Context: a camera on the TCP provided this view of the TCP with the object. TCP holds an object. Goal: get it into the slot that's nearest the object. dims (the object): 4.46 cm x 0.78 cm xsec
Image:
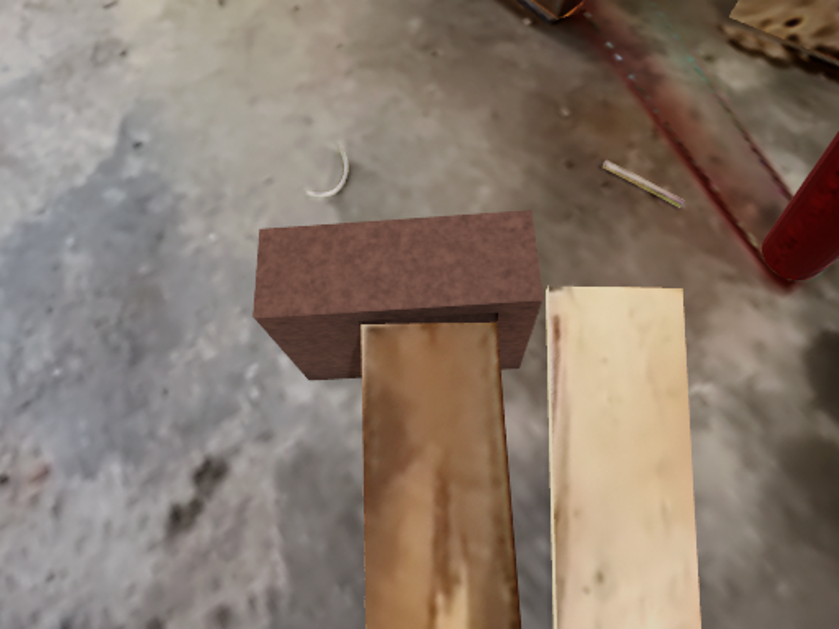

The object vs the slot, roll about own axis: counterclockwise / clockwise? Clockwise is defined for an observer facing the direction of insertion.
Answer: Clockwise
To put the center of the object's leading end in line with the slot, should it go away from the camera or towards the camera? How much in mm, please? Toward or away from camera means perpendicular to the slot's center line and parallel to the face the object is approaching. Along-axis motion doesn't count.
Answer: Towards, 2.0 mm
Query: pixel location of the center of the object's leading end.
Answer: (428, 325)
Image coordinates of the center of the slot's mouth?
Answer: (428, 321)
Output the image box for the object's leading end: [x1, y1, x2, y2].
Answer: [360, 318, 497, 332]
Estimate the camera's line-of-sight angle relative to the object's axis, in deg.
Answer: 69°
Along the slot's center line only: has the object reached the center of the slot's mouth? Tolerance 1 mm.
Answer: Yes
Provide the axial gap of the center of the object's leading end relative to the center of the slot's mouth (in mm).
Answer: 0.6 mm
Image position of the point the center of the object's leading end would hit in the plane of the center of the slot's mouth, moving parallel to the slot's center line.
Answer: (428, 324)
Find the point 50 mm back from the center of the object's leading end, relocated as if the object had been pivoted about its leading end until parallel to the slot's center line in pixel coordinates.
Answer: (437, 480)
